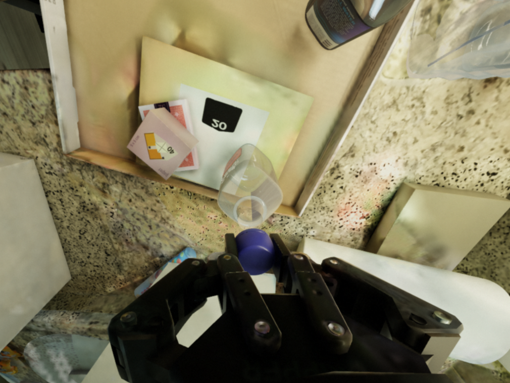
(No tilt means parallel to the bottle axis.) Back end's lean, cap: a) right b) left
a

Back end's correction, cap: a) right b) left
b

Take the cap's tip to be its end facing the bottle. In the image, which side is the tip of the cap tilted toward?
Left
